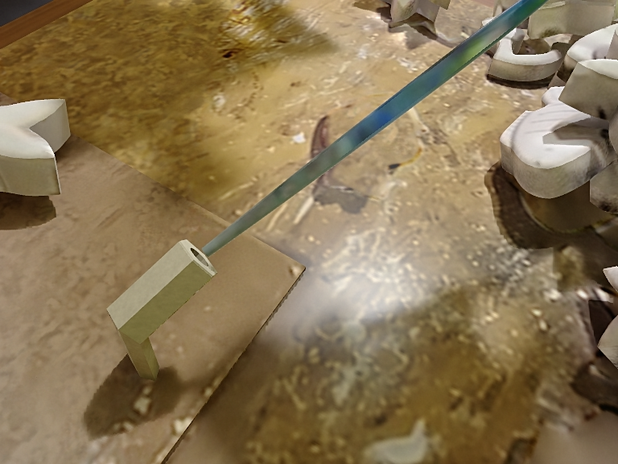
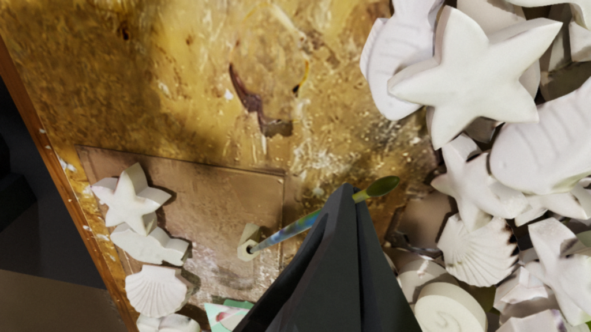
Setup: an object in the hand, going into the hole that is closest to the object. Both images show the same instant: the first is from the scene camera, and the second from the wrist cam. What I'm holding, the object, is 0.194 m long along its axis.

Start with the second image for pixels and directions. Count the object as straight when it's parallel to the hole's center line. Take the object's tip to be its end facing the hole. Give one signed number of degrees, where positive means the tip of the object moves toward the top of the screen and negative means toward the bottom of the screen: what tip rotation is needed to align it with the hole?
3
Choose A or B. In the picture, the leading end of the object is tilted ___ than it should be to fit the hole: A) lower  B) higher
A
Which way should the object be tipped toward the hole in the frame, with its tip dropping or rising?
rising
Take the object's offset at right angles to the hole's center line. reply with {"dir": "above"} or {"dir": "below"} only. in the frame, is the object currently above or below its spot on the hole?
{"dir": "below"}
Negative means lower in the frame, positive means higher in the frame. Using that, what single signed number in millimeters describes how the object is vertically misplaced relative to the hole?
-1 mm
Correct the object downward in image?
No
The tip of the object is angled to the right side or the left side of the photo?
It is angled to the left side.
